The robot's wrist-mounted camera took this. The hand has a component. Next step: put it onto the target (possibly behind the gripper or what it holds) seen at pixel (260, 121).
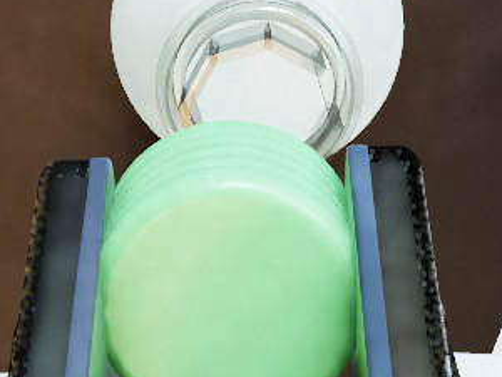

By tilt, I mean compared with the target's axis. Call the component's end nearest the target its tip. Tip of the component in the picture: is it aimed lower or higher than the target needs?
higher
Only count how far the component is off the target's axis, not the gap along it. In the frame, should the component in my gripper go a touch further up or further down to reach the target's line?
up
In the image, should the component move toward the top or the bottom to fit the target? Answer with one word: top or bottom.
top
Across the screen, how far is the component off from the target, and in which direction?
3 mm to the left
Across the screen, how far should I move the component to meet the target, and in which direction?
3 mm to the right
